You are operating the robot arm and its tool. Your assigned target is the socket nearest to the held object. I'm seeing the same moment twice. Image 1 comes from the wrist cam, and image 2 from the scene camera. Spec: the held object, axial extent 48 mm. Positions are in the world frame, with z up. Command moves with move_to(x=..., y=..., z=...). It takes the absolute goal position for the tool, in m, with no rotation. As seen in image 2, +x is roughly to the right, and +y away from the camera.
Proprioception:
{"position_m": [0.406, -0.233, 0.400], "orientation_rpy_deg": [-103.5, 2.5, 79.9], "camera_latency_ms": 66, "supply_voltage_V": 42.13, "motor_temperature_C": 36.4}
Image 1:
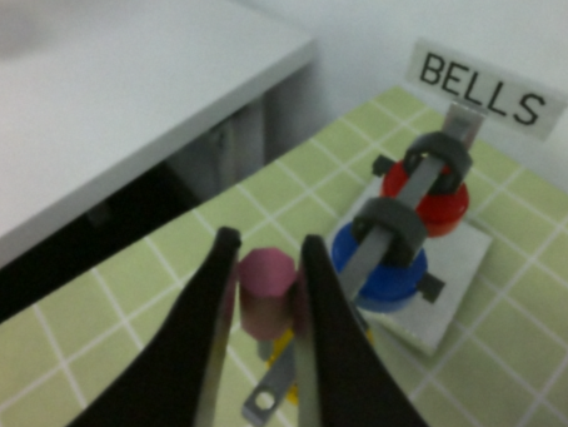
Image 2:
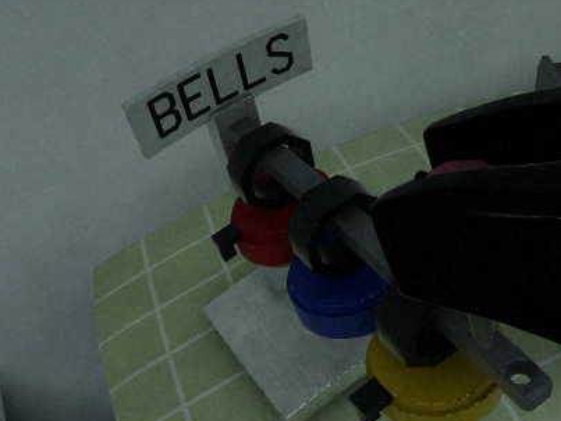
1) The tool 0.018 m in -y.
move_to(x=0.406, y=-0.251, z=0.400)
